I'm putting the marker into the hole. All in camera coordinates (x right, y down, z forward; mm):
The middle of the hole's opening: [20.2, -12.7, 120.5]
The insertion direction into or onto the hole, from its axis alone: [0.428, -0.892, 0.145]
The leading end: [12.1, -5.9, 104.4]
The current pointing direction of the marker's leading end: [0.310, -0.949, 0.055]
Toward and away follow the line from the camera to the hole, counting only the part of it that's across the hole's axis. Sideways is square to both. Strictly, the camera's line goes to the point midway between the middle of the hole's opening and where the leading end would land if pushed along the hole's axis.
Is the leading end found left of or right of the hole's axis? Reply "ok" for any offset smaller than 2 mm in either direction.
left
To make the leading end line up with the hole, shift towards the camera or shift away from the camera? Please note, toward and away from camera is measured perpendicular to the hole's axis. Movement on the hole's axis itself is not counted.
away
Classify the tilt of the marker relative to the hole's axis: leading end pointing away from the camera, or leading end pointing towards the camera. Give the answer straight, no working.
towards
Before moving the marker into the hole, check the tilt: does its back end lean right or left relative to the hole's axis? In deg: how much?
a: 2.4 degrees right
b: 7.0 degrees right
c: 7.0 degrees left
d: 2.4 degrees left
b
